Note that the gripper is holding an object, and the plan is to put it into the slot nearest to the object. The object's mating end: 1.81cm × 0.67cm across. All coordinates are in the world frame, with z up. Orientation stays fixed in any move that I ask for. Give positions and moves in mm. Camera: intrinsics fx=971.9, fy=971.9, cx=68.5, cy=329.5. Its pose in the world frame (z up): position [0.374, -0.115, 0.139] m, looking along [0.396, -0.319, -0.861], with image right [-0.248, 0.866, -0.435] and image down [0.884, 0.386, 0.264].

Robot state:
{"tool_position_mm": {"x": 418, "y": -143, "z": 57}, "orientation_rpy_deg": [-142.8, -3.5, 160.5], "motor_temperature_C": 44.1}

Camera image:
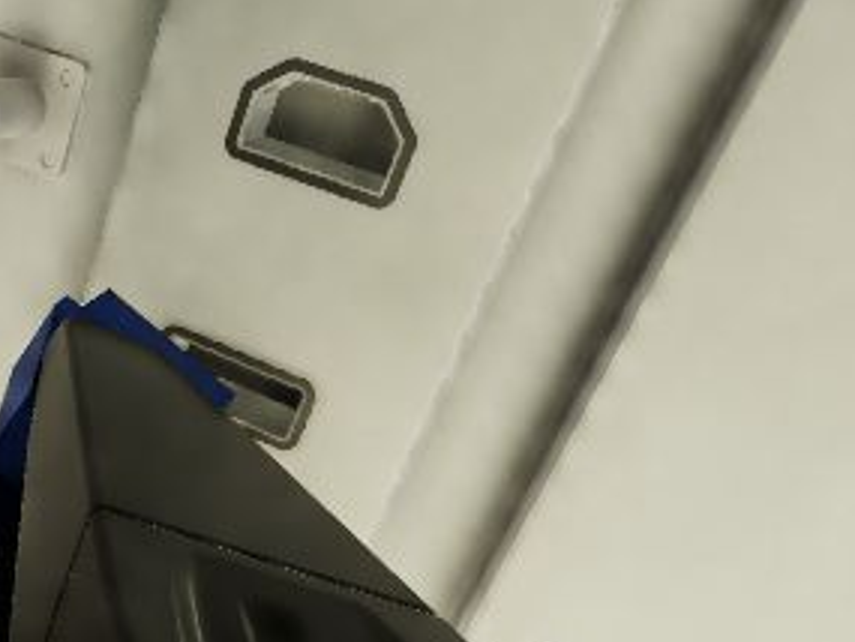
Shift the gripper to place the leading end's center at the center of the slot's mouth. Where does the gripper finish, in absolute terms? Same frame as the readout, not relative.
{"x": 430, "y": -139, "z": 29}

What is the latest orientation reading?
[-142.8, -3.5, 160.5]
